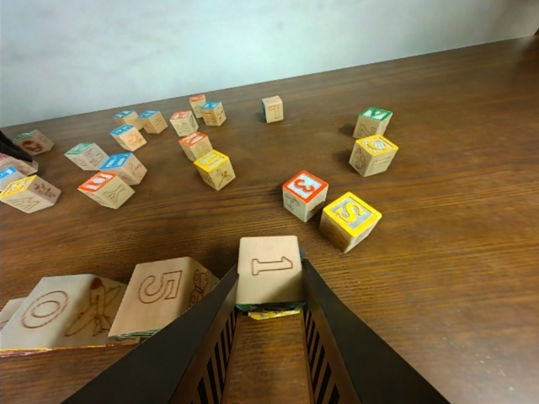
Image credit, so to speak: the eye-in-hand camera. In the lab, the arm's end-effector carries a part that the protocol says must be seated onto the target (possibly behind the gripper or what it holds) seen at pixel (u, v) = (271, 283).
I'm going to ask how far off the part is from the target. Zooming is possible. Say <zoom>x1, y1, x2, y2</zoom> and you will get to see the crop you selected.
<zoom>210, 240, 320, 350</zoom>
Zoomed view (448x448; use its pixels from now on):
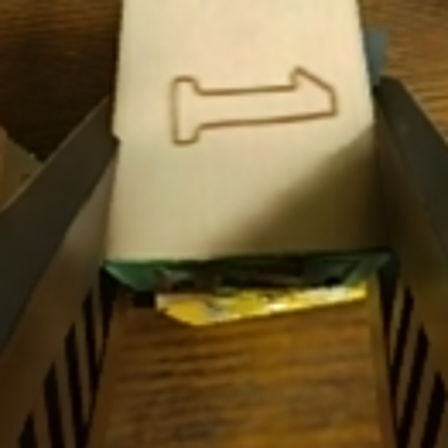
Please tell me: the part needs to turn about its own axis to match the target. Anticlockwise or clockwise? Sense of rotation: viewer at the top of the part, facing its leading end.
anticlockwise
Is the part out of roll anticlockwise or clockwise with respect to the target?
clockwise
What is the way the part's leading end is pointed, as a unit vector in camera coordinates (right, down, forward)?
[0.01, 0.63, 0.78]
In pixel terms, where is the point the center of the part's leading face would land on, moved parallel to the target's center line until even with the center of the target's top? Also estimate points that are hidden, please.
[248, 176]
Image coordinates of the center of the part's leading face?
[245, 171]
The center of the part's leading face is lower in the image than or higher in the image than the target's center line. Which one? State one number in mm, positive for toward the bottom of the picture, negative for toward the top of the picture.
0.2
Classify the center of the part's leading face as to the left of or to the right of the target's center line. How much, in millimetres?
0.2 mm left
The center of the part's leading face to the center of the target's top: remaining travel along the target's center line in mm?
Unclear from nearly end-on: probably 0 to 10 mm. A look from the side would settle it.
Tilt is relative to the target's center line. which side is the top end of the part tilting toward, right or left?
right
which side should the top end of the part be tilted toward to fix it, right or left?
left
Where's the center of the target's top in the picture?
[249, 175]
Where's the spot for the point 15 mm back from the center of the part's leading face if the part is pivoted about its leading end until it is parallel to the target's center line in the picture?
[233, 142]
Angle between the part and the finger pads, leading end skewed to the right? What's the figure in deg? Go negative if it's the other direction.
0
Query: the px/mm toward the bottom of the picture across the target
7.2
